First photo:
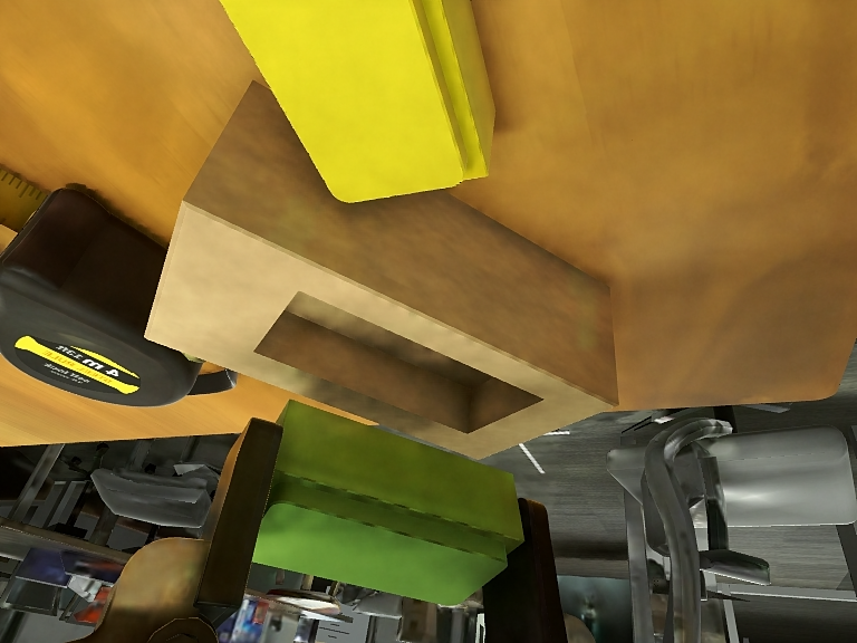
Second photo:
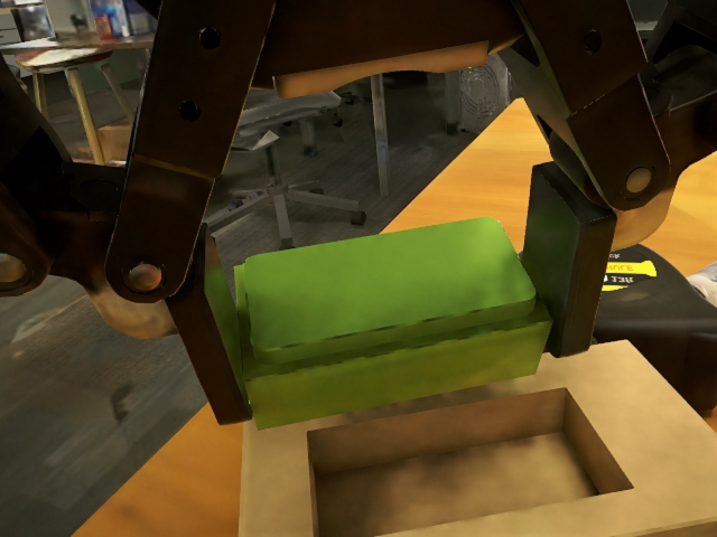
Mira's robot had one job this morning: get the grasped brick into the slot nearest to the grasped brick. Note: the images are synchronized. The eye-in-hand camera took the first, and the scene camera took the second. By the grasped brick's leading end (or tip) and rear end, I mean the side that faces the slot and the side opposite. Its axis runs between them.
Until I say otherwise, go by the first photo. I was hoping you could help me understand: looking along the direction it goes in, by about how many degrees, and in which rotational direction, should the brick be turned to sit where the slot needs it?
3° clockwise
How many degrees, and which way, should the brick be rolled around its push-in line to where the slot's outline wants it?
3° clockwise.
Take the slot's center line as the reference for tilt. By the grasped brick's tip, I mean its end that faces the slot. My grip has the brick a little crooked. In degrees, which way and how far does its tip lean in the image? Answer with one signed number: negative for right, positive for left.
7°
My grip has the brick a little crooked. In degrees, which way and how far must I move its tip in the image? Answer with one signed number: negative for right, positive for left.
-7°
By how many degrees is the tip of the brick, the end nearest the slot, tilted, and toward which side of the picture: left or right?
7° to the left
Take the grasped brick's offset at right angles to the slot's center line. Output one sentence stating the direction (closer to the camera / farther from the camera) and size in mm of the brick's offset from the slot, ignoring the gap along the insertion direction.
The brick is 25.2 mm farther from the camera.
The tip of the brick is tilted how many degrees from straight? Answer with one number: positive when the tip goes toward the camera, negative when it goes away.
-18°
